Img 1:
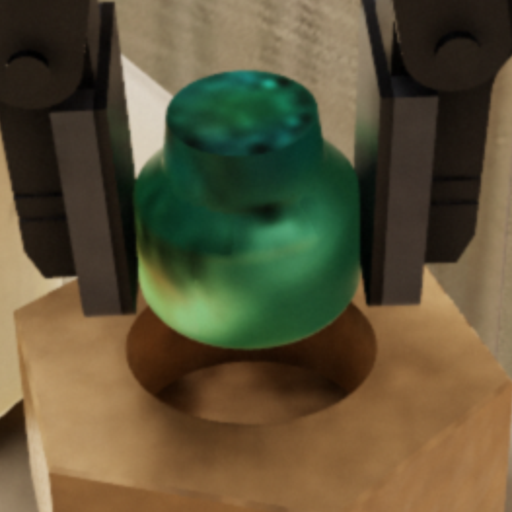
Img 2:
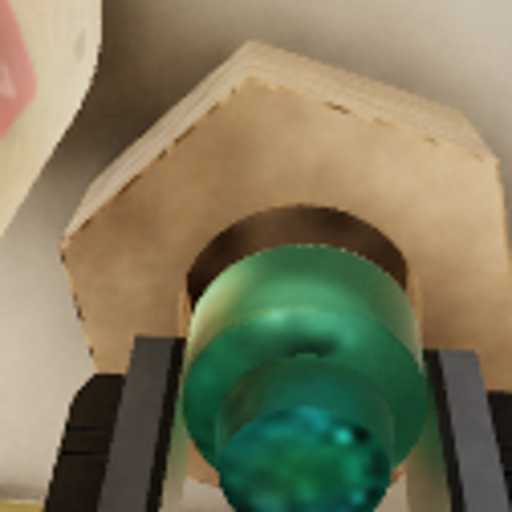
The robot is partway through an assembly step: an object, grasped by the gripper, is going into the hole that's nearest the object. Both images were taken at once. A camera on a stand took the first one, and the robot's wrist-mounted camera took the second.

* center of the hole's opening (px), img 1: (250, 342)
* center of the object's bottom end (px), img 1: (249, 274)
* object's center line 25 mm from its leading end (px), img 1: (241, 130)
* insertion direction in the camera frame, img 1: [0.04, 0.91, 0.42]
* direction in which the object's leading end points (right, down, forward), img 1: [0.07, 0.84, 0.54]
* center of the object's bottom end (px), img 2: (304, 341)
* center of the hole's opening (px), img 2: (300, 321)
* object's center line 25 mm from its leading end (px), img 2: (303, 459)
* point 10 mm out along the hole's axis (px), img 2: (302, 351)
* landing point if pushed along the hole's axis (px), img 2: (302, 310)
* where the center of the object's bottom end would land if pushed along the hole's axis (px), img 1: (251, 334)
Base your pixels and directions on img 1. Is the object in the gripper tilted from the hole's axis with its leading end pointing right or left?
right
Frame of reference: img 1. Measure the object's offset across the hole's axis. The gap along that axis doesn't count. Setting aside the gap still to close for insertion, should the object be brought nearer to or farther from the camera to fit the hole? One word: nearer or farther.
nearer
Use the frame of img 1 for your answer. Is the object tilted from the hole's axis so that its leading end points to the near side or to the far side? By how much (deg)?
far side, 8 degrees
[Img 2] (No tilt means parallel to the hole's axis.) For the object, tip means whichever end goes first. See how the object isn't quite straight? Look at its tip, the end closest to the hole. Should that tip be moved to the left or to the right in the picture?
Left
